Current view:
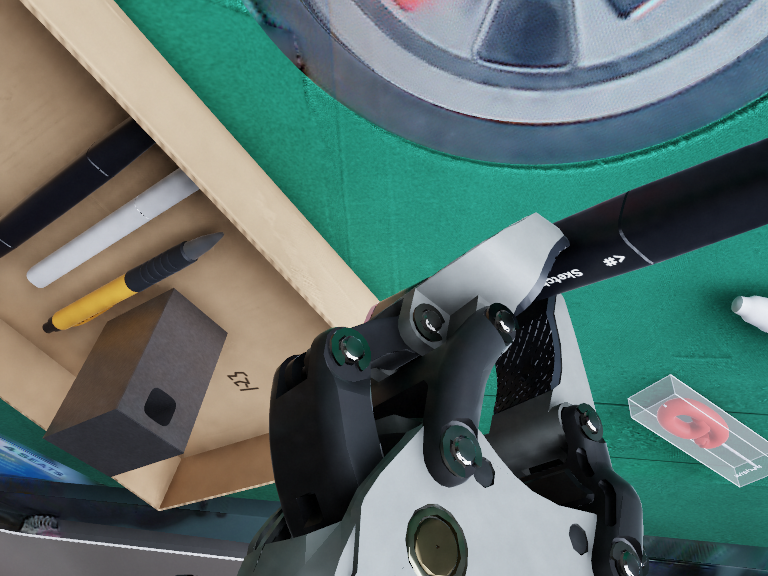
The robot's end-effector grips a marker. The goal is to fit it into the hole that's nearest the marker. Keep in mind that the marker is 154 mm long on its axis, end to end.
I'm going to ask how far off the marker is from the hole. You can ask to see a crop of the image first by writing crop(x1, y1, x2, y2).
crop(80, 156, 500, 576)
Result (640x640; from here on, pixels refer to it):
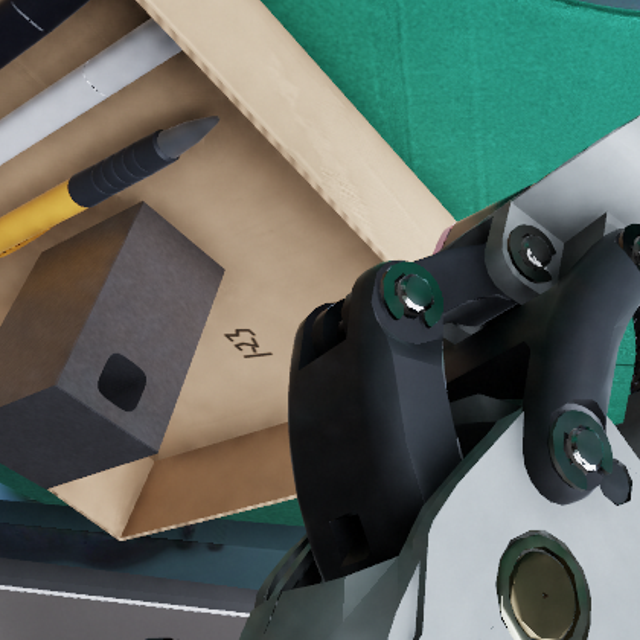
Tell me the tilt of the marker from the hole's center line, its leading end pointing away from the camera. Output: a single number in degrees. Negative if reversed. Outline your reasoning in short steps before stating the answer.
If it were straight, the marker would be seen about 61° from end-on
It's seen about 33° from end-on
Its back end leans 61 - 33 = 28° toward the camera, so its leading end points away from the camera
Final answer: +28
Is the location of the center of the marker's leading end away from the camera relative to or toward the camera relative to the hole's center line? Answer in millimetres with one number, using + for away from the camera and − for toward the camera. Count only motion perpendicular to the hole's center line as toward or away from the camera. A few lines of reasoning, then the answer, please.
Leading end at (455, 256), hole at (122, 382)
Gap along the axis ≈ 125.3 mm
Pushed straight in, it lands at (124, 382)
Its miss has a component of 2.0 px away from the camera
Scale that way ≈ 2.64 px/mm
Offset = 2.0 / 2.64 = 0.8 mm
Final answer: +0.8
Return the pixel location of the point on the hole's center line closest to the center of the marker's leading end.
(453, 255)
